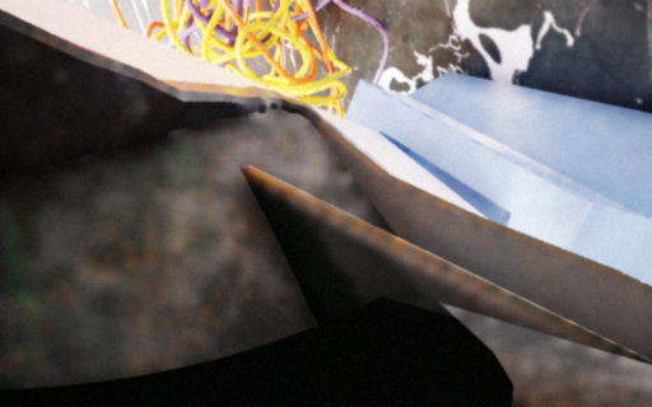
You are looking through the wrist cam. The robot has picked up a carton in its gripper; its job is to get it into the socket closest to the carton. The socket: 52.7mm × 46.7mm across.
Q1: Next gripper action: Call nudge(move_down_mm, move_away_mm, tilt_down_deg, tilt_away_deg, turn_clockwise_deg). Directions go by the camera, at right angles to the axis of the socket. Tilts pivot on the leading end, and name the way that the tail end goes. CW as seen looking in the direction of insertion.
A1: nudge(-0.2, -0.2, 4, 0, -3)
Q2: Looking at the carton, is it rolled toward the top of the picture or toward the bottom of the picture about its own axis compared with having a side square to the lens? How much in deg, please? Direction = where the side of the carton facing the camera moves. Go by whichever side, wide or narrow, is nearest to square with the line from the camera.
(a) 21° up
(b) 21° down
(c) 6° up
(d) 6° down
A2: b
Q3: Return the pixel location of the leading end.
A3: (384, 253)
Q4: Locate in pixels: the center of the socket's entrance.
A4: (396, 254)
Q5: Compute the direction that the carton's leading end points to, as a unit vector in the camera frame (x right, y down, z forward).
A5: [0.81, 0.26, 0.52]
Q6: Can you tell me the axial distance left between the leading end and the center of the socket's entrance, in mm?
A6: 4
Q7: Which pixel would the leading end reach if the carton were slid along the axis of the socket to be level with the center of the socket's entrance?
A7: (395, 255)
